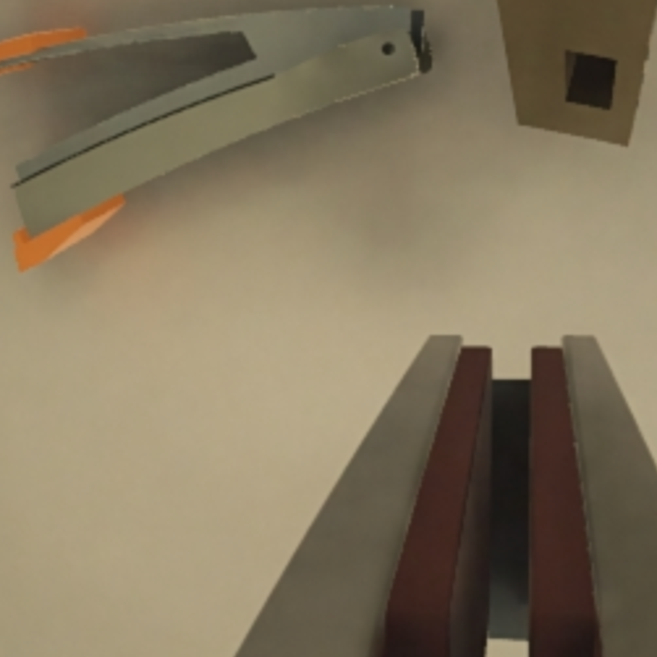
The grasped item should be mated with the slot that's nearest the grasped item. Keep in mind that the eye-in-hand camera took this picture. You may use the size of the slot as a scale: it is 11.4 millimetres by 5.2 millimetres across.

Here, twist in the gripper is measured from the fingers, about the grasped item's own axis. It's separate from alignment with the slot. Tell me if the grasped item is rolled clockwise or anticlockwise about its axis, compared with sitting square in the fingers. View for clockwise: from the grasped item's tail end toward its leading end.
Anticlockwise
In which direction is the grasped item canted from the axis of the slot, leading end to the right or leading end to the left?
Left
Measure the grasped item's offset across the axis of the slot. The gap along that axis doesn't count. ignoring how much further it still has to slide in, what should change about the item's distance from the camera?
make it closer
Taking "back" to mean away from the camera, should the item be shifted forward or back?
forward
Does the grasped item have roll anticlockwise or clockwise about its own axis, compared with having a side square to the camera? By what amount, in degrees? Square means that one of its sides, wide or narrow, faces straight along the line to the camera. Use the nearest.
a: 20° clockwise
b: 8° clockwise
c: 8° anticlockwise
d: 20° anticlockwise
c
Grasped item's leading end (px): (517, 381)
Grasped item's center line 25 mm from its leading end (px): (515, 616)
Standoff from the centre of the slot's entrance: 33 mm
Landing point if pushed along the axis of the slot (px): (585, 101)
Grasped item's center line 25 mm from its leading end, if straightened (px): (461, 611)
